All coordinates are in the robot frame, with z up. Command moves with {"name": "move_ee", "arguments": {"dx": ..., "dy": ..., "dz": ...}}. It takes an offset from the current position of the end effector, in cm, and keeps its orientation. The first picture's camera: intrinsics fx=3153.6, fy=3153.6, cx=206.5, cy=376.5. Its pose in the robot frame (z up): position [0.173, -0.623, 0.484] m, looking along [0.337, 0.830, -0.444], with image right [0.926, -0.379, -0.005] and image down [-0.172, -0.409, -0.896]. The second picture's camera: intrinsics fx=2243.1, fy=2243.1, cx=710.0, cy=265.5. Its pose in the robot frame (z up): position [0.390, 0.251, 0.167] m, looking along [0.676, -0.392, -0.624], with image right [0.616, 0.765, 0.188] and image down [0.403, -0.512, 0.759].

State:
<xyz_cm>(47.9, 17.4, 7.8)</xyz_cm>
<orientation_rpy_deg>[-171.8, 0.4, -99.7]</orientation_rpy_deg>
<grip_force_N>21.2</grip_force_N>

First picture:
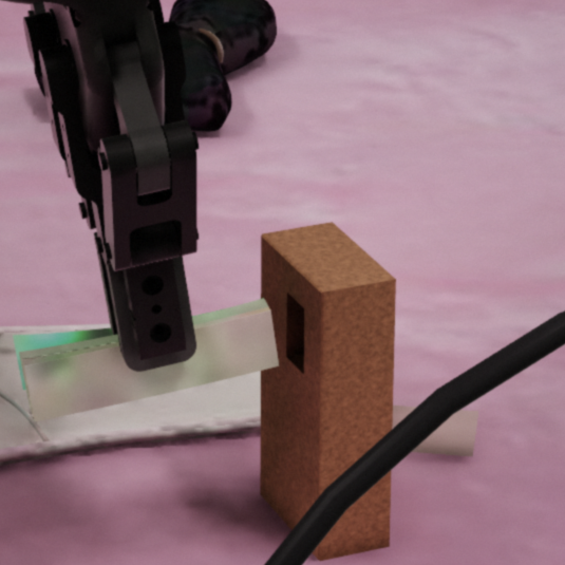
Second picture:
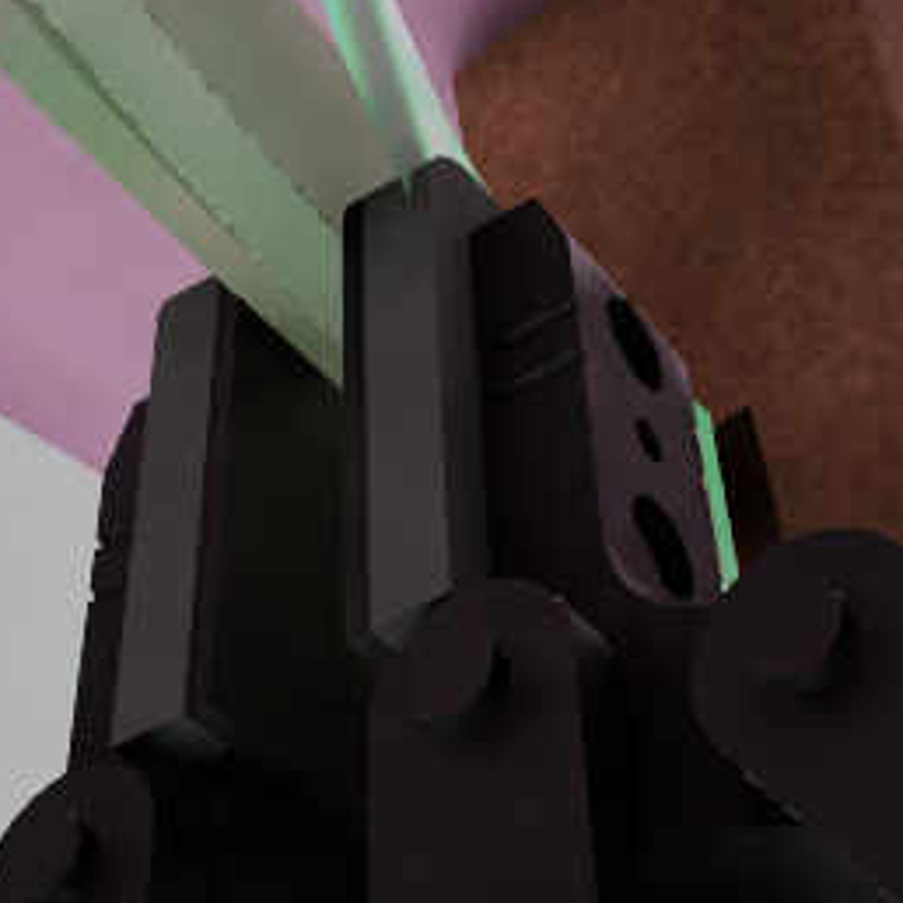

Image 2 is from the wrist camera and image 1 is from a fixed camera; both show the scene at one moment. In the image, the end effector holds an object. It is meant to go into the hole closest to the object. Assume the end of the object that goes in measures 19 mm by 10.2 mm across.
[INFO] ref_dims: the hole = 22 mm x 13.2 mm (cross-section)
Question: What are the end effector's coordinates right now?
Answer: (47.9, 17.4, 7.8)

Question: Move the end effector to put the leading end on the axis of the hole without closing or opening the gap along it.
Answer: {"name": "move_ee", "arguments": {"dx": 0.0, "dy": -0.1, "dz": -0.1}}
